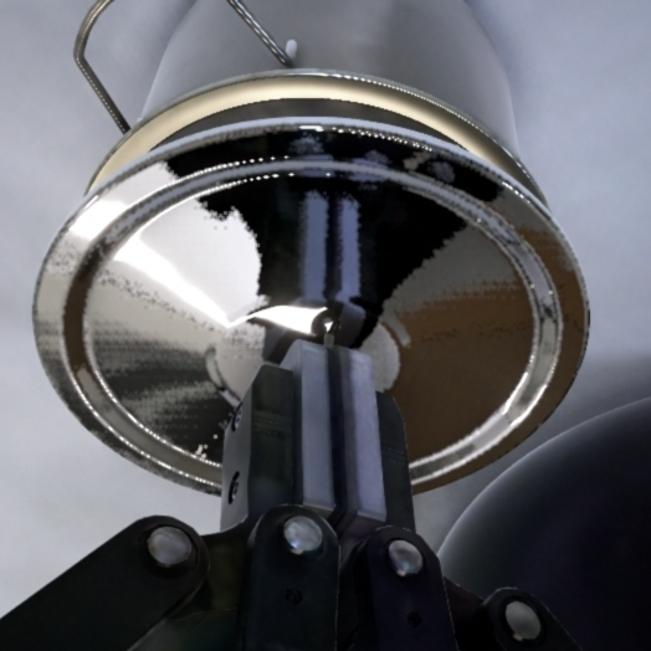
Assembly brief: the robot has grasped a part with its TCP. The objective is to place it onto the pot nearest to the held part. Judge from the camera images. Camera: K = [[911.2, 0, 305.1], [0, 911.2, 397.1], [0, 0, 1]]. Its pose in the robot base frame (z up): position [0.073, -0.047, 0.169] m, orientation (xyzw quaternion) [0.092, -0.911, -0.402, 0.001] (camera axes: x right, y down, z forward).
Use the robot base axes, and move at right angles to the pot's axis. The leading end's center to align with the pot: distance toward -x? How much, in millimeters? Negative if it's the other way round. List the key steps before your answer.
Move to the right ≈ -0.3 mm, along [-0.99, -0.10, 0.00]
Move away from the viewer ≈ 4.6 mm, along [-0.10, 0.99, 0.00]
x: -0.3 × -0.99 + 4.6 × -0.1 = -0.2 mm
Final answer: 0.2
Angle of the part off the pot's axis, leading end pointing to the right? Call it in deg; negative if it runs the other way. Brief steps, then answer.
Leading end at [310, 351]
10 mm back along its center line: [309, 392]
If it were straight, that would be at [306, 390]
The difference has a component of 3.6 px to the right
At about 5.59 px/mm, that's 3.6 / 5.59 = 0.6 mm
Its tail end leans asin(0.6 / 10) = 3° that way, so its leading end points to the left
Final answer: -3
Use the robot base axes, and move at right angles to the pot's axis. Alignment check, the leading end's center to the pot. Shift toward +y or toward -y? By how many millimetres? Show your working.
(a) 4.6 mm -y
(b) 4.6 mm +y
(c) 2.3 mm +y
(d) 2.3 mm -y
Move to the right ≈ -0.3 mm, along [-0.99, -0.10, 0.00]
Move away from the viewer ≈ 4.6 mm, along [-0.10, 0.99, 0.00]
y: -0.3 × -0.1 + 4.6 × 0.99 = 4.6 mm
Final answer: b
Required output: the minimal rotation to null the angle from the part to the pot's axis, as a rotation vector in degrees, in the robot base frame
[3, 4, 0]
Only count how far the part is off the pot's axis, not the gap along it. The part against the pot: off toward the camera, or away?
toward the camera
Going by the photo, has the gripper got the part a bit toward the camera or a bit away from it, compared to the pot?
A bit toward the camera, 4.6 mm.
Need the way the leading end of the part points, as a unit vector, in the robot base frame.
[0.07, -0.04, -1.00]
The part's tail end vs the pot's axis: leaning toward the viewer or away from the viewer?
Away
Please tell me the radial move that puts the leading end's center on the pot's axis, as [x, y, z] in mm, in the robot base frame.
[-0.2, 4.6, 0.0]
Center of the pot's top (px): [313, 299]
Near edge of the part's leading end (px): [335, 115]
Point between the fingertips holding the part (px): [312, 378]
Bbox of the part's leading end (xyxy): [35, 117, 586, 498]
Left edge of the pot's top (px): [71, 275]
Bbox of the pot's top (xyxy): [72, 71, 562, 453]
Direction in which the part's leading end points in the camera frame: [0.01, -0.77, 0.64]
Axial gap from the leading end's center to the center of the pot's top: 19.7 mm
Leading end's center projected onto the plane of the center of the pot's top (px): [317, 282]
